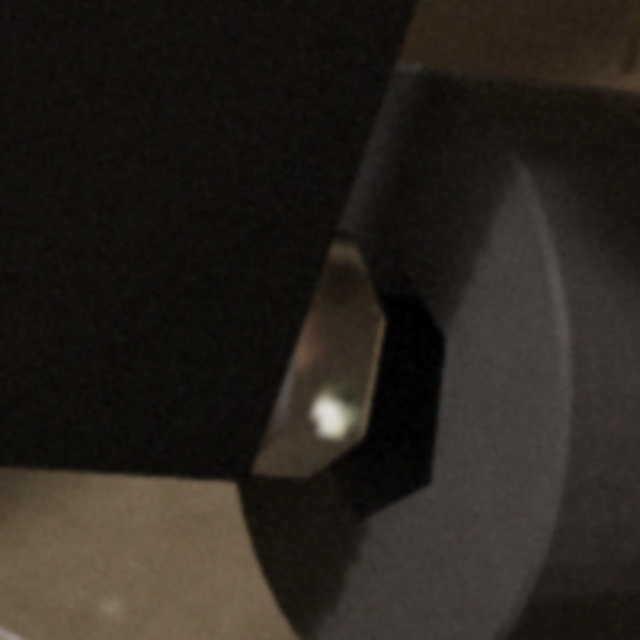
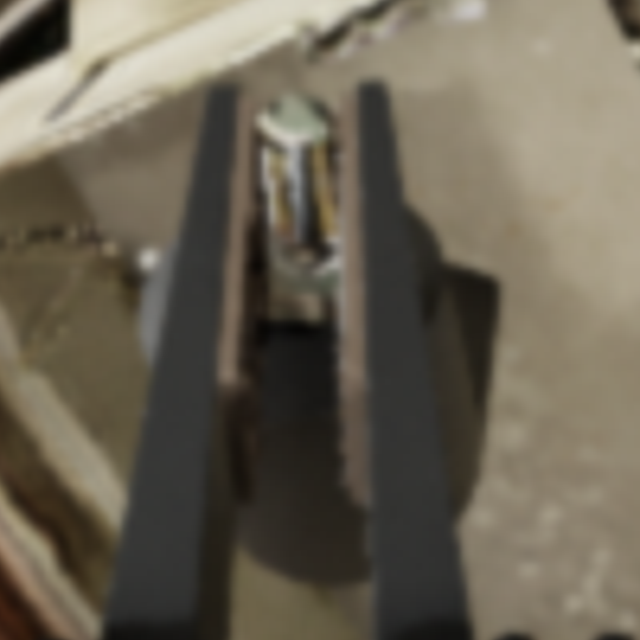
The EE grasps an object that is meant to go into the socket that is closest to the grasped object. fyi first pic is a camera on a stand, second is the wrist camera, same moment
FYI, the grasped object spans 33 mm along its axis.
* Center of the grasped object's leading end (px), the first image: (338, 357)
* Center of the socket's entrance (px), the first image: (372, 384)
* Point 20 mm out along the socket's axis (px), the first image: (114, 385)
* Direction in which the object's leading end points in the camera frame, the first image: [0.85, 0.09, 0.52]
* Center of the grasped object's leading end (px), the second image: (308, 278)
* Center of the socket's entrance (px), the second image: (288, 286)
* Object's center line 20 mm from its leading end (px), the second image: (302, 184)
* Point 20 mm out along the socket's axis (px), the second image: (257, 193)
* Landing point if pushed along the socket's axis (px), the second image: (310, 284)
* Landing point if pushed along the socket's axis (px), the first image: (354, 357)
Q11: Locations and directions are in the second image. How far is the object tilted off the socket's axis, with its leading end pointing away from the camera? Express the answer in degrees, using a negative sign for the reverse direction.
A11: 4
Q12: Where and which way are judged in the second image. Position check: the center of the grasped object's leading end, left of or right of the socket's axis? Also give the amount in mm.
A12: 3.1 mm right
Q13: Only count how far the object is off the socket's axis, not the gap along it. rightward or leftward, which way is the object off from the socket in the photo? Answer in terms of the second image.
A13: rightward
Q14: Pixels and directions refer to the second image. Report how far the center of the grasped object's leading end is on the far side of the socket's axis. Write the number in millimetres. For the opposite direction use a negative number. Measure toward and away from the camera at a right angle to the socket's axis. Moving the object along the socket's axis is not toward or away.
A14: -1.0
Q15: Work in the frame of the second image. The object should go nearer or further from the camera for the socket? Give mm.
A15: Further, 1.0 mm.
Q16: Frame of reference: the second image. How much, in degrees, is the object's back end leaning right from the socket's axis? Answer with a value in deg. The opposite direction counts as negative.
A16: 9
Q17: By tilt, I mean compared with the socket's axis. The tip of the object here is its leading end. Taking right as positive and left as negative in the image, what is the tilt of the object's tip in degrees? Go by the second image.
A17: -9°
